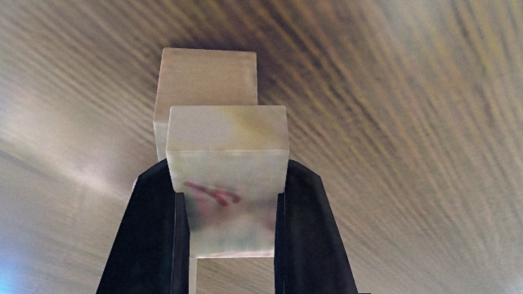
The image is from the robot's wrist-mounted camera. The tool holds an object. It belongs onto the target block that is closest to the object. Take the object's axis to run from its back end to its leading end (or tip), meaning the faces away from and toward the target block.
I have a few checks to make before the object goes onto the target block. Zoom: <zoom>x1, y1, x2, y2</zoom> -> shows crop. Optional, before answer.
<zoom>90, 4, 380, 294</zoom>
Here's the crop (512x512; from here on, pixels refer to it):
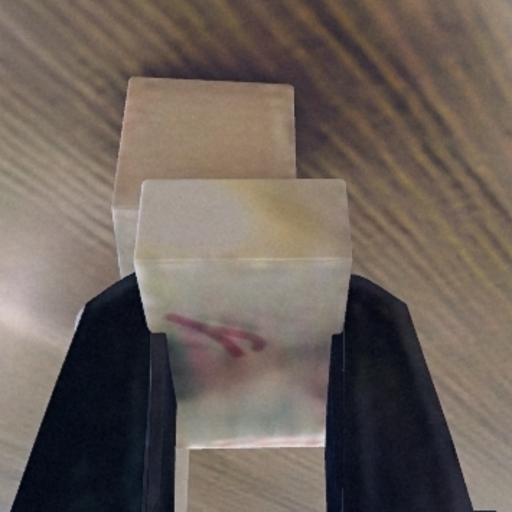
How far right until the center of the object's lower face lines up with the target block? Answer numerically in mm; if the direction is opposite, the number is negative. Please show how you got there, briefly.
Leading end at (248, 294), target block at (204, 264)
Gap along the axis ≈ 2.2 mm
Pushed straight on, it lands at (248, 283)
Its miss has a component of 44.5 px right
Scale that way ≈ 5.96 px/mm
Offset = 44.5 / 5.96 = 7.5 mm
Answer: -7.5
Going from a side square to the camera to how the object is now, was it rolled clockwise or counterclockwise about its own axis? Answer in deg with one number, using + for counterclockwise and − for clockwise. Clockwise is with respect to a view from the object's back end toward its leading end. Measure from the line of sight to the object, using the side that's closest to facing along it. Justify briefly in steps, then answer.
Across its leading end, its midline runs from (163, 295) to (332, 293)
Square to the camera, that would run from (163, 294) to (332, 294)
So it's rolled about 1° counterclockwise
Answer: 1
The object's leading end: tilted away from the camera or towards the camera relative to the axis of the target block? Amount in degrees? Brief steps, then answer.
If it were straight, the object would be seen about 57° from end-on
It's seen about 56° from end-on
Its back end leans 57 - 56 = 1° towards the camera, so its leading end points away from the camera
Answer: away, 1°
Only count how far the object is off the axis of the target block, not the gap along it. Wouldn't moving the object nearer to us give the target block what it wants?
Yes
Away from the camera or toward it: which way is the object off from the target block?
away
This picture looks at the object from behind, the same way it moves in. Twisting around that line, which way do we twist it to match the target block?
Clockwise.
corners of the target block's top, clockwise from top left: (108, 206), (298, 214), (284, 312), (123, 308)
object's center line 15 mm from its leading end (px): (248, 372)
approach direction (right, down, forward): [-0.03, -0.81, 0.58]
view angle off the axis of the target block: 55°
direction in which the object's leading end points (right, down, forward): [-0.04, -0.80, 0.60]
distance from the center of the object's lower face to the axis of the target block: 9.2 mm
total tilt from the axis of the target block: 1°
